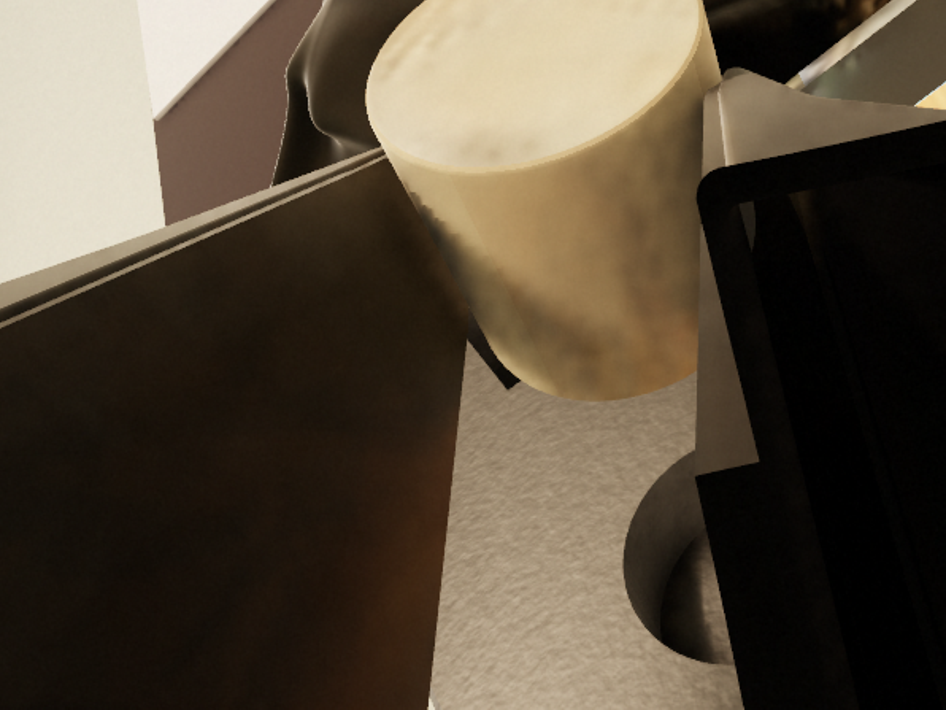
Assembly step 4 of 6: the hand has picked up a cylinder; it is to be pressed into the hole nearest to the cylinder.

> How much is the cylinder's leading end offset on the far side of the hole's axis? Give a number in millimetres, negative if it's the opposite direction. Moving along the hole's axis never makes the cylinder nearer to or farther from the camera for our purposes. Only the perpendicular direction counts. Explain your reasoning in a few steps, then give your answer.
Leading end at x=622, y=277, hole at x=742, y=538
Gap along the axis ≈ 39.8 mm
Pushed straight in, it lands at x=738, y=516
Its miss has a component of 21.2 px away from the camera
Scale that way ≈ 7.57 px/mm
Offset = 21.2 / 7.57 = 2.8 mm
=> 2.8
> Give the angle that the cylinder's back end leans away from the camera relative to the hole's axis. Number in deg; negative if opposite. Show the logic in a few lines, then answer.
Leading end at x=622, y=277
20 mm back along its center line: x=564, y=128
If it were straight, that would be at x=544, y=117
The difference has a component of 16.2 px towards the camera
At about 6.26 px/mm, that's 16.2 / 6.26 = 2.6 mm
Its back end leans asin(2.6 / 20) = 7° that way, so its leading end points away from the camera
=> -7
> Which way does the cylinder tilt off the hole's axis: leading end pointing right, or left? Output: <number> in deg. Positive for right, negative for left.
-3
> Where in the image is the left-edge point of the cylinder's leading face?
x=487, y=339
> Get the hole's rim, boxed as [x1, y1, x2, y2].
[623, 431, 868, 665]
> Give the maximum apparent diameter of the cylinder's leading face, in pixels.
292 px
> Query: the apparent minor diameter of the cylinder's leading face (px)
219 px
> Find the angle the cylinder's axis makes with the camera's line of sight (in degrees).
42 degrees
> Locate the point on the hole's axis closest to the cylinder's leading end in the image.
x=625, y=298
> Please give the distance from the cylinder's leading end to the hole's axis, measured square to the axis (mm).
2.9 mm
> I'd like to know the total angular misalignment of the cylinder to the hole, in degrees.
8 degrees
